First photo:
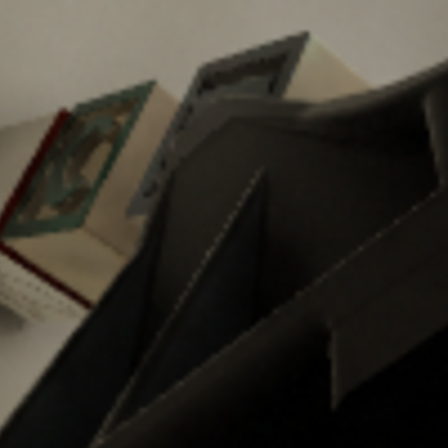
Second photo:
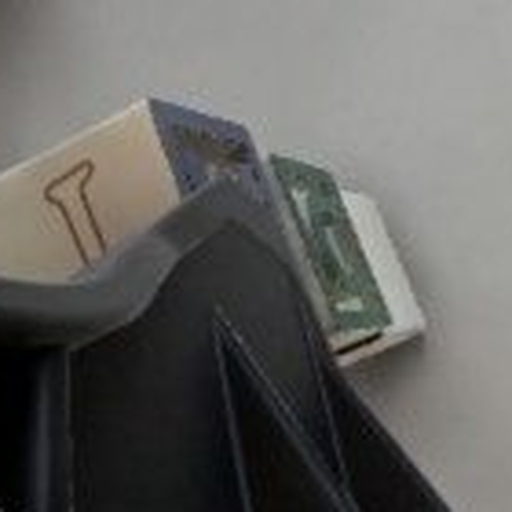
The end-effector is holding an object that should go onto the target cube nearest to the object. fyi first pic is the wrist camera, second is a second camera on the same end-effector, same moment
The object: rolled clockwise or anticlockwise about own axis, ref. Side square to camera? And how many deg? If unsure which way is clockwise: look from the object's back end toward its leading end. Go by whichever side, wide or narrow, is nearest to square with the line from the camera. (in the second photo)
anticlockwise, 23.6°
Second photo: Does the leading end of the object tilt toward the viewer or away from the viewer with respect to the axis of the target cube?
toward
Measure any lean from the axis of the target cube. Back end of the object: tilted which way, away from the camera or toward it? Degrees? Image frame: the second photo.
Away from the camera, 2.0°
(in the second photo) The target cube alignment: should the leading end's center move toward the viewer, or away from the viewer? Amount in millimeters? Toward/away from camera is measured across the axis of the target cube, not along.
away, 1 mm
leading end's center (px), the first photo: [229, 187]
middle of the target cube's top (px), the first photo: [183, 197]
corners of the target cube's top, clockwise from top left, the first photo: [156, 77], [274, 170], [212, 322], [77, 228]
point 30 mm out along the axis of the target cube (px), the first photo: [292, 179]
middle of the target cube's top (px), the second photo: [217, 279]
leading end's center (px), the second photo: [192, 263]
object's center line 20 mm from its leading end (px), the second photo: [120, 260]
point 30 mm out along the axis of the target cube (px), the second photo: [120, 276]
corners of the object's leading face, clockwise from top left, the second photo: [79, 210], [247, 126], [321, 320], [138, 393]
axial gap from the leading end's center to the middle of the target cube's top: 10 mm
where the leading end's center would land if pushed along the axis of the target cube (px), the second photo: [222, 264]
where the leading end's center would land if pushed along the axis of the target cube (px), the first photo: [194, 193]
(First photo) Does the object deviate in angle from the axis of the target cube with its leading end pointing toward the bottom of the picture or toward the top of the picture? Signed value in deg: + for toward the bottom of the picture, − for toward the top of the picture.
1.4
